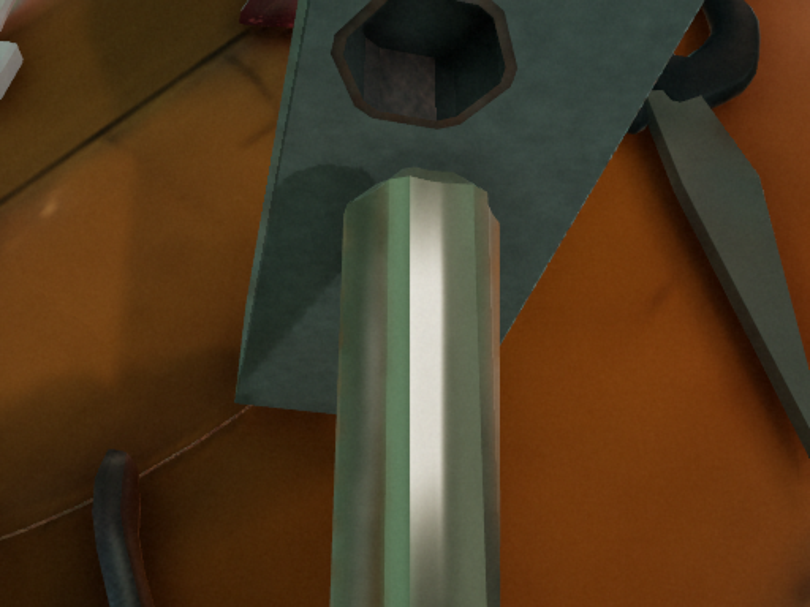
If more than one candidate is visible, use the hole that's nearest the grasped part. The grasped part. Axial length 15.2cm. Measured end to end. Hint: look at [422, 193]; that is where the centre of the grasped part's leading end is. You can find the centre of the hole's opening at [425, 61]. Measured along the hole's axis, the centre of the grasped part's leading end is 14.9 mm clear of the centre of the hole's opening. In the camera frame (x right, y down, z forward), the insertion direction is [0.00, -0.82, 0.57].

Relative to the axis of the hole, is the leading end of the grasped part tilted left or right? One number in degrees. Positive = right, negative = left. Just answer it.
1
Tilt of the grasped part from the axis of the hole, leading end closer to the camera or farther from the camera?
Closer
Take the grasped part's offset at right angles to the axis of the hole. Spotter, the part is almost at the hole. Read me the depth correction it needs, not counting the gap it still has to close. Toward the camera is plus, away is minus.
+4.6 mm
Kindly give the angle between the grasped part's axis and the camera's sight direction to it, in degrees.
58
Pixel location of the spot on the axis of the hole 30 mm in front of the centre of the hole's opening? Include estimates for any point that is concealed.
[430, 285]
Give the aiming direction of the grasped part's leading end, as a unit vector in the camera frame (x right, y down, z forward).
[0.01, -0.90, 0.43]
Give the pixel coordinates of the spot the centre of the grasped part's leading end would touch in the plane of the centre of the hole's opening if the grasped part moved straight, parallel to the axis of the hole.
[420, 93]
